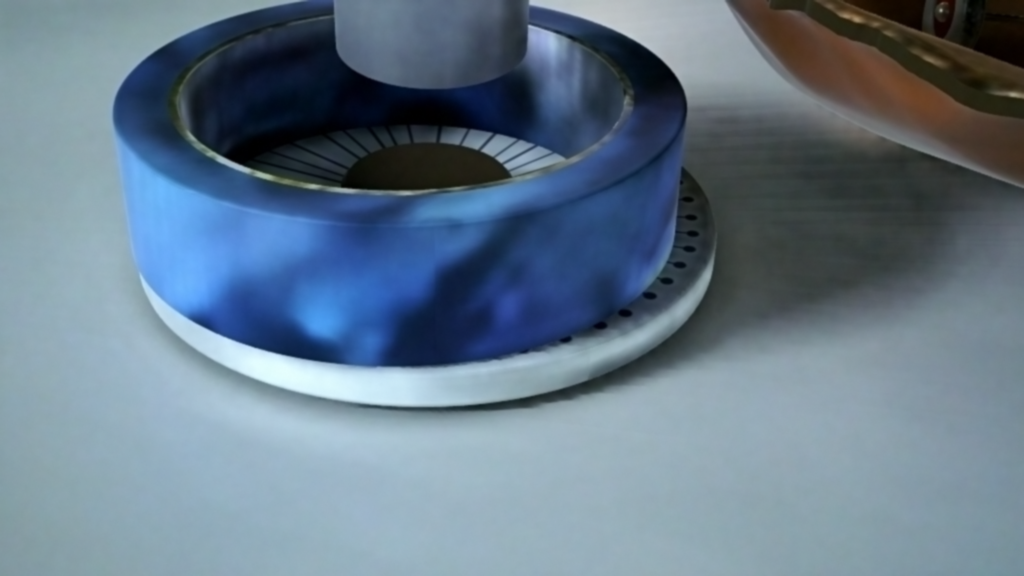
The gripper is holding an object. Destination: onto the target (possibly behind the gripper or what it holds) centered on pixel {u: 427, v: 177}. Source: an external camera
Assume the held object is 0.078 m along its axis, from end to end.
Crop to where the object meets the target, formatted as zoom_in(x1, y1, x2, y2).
zoom_in(210, 0, 600, 390)
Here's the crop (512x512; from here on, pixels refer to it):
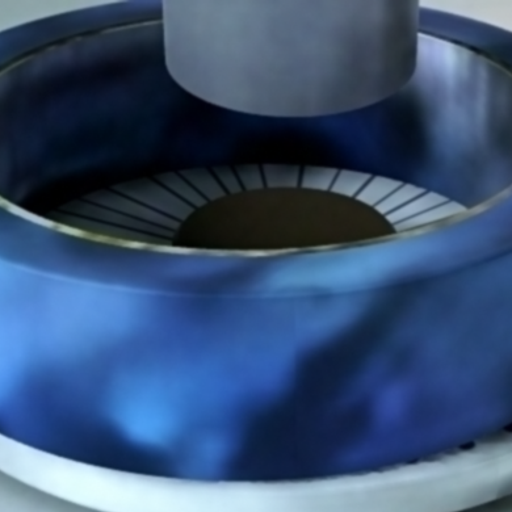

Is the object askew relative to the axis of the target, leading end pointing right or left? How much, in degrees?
0°

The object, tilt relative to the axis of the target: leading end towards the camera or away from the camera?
away

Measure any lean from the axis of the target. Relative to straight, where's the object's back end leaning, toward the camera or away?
It's leaning toward the camera.

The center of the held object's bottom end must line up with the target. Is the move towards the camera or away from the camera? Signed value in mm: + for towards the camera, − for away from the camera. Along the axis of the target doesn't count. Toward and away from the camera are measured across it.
+4.1

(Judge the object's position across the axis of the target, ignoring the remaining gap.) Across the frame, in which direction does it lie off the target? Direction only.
right

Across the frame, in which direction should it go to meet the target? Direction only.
left

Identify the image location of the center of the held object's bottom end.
(291, 56)

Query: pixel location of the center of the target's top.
(285, 233)

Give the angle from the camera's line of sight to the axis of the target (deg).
63

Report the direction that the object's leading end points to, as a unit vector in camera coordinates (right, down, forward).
[-0.04, 0.80, 0.60]

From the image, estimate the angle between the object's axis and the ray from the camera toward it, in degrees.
63

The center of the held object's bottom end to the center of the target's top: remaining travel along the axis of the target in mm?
22.7 mm

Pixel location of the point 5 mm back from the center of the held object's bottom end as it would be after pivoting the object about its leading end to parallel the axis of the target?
(291, 18)

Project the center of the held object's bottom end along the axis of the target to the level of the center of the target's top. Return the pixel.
(293, 218)

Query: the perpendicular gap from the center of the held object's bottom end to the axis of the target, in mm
4.2
